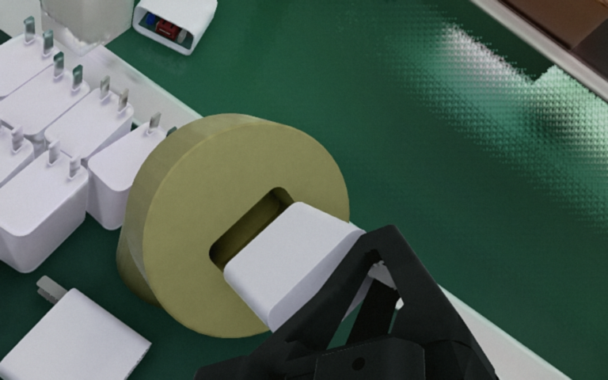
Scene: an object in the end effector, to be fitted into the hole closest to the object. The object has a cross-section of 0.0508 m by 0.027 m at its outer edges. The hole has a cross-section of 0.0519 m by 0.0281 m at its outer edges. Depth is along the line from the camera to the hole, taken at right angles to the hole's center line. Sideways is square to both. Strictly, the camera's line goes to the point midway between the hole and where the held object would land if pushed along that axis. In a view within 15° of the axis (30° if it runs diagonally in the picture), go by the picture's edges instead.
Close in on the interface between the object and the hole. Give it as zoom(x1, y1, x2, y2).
zoom(140, 100, 420, 380)
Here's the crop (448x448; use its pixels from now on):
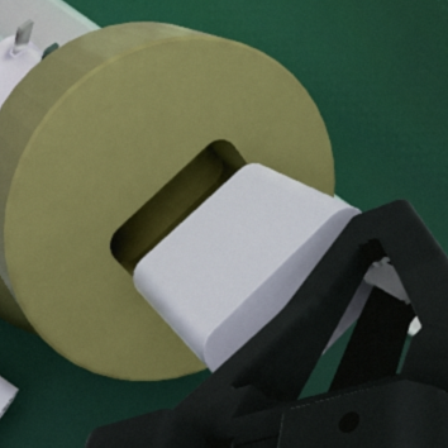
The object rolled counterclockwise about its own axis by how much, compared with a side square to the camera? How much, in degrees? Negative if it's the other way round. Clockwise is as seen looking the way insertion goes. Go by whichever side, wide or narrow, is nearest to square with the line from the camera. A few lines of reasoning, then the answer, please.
Across its leading end, its midline runs from (152, 306) to (280, 186)
Square to the camera, that would run from (165, 317) to (269, 174)
So it's rolled about 13° clockwise
Answer: -13
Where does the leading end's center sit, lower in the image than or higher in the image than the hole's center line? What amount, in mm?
lower, 1.9 mm
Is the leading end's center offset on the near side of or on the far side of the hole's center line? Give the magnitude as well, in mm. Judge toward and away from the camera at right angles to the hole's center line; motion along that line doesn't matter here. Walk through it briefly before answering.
Leading end at (218, 245), hole at (188, 215)
Gap along the axis ≈ 27.7 mm
Pushed straight in, it lands at (178, 215)
Its miss has a component of 7.9 px to the near side
Scale that way ≈ 2.67 px/mm
Offset = 7.9 / 2.67 = 3.0 mm
Answer: near side, 3.0 mm
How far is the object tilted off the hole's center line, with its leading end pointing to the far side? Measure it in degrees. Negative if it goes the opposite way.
+5
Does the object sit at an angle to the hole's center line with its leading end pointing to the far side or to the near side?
far side
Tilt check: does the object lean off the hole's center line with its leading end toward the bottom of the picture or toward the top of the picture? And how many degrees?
0 degrees
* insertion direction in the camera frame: [-0.50, -0.23, 0.83]
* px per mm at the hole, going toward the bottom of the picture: 3.1
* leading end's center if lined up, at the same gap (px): (228, 245)
